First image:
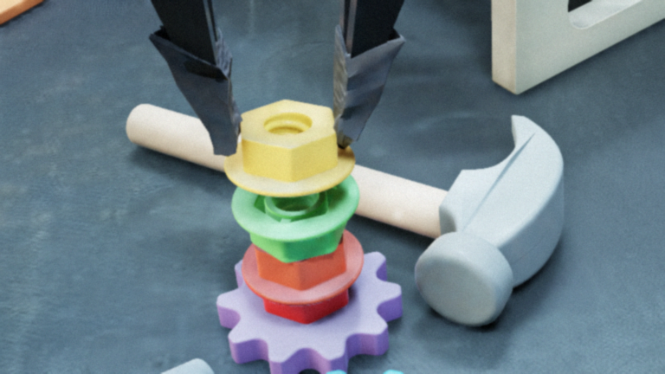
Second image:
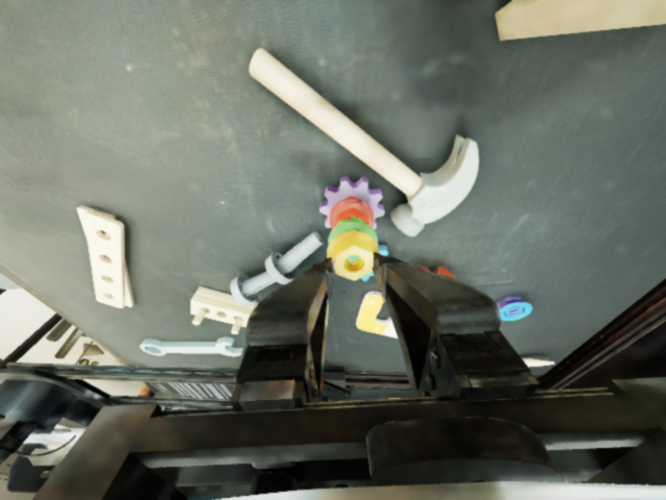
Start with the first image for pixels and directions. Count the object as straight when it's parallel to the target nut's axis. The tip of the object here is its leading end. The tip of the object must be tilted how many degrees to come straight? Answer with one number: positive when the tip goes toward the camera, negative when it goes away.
-8°
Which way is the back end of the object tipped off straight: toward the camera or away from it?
The back end is tipped away from the camera.
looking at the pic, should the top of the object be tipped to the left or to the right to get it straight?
left
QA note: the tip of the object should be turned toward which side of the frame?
Right
